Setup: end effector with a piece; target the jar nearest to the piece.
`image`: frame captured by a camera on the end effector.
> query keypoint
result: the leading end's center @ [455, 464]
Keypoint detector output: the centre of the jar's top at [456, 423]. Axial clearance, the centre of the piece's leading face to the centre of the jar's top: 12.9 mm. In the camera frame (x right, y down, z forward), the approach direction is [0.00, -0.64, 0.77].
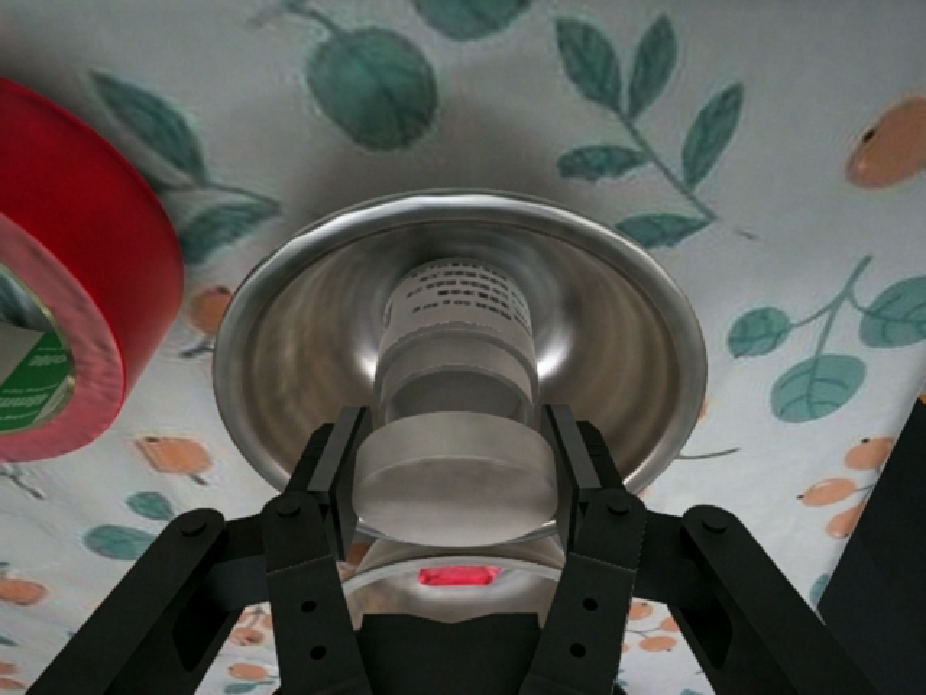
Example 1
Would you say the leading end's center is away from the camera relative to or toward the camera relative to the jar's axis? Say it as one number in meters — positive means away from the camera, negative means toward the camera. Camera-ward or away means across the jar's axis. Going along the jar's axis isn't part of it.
0.002
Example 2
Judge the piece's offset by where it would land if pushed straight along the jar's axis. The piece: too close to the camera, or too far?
Too far
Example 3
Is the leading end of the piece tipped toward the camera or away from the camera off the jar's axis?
toward
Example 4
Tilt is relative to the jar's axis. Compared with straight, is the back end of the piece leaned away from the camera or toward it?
Away from the camera
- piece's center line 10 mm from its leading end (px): [455, 500]
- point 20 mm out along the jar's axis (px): [455, 482]
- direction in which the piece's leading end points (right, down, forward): [0.00, -0.78, 0.63]
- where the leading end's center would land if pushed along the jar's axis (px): [455, 427]
